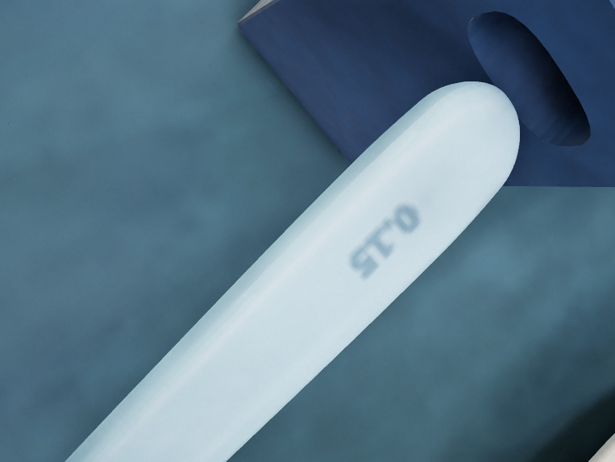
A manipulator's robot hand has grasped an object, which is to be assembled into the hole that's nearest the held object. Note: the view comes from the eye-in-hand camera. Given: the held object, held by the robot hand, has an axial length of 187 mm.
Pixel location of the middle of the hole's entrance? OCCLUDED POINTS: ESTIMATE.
(528, 82)

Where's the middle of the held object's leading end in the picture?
(507, 99)

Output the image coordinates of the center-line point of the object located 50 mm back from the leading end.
(204, 386)

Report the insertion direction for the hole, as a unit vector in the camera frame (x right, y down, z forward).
[0.68, -0.72, 0.14]

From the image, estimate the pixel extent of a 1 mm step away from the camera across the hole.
4.7

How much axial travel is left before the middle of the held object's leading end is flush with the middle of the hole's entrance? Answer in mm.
1.4 mm

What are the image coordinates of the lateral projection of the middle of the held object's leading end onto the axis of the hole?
(520, 90)

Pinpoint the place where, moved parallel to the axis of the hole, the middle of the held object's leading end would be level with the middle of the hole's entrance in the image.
(515, 91)

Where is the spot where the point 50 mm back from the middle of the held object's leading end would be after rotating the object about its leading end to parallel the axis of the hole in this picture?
(218, 404)

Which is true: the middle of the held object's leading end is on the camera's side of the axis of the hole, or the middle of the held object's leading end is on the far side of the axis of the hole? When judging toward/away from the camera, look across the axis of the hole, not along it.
Far side

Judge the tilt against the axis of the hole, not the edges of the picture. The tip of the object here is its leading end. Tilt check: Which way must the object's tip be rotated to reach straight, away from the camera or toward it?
The tip must be rotated 7° away from the camera.

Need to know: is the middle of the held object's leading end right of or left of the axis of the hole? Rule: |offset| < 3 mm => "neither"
neither

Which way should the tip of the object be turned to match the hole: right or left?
Left

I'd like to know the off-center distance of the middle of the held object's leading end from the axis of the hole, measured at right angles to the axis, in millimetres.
3.3 mm
